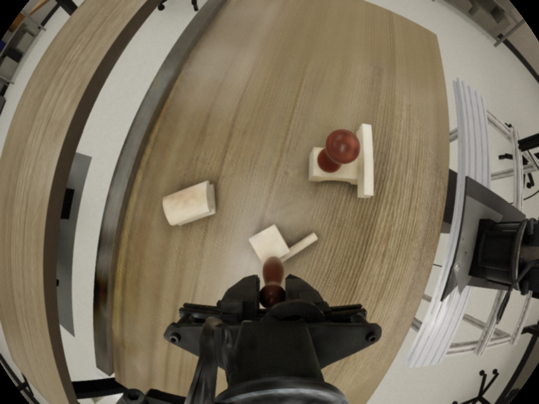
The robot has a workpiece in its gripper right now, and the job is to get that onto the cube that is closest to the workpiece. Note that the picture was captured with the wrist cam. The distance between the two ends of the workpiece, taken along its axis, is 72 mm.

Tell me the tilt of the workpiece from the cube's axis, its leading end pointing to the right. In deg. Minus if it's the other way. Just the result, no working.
0.5

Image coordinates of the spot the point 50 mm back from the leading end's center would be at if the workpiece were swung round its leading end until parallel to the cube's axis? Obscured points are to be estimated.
[273, 279]

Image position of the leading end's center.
[273, 264]

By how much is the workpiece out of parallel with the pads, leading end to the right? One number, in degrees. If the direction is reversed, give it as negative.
1.5

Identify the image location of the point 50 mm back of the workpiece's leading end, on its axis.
[272, 288]

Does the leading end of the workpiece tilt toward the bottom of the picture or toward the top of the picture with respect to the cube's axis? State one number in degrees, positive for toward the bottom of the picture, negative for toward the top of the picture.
-7.5

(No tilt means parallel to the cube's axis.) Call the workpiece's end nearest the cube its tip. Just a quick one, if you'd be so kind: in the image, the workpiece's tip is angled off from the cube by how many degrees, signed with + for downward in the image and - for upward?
-7.5°

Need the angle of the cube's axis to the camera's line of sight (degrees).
7.6 degrees

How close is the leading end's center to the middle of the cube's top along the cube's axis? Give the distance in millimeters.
Hard to tell from nearly end-on: probably 0 to 9 mm. A look from the side would settle it.

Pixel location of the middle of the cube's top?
[269, 245]

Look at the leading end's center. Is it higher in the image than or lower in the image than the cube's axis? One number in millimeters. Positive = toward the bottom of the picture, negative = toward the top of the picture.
17.4

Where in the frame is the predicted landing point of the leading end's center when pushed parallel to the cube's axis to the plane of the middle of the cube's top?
[273, 264]

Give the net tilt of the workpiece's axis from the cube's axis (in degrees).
7.6 degrees
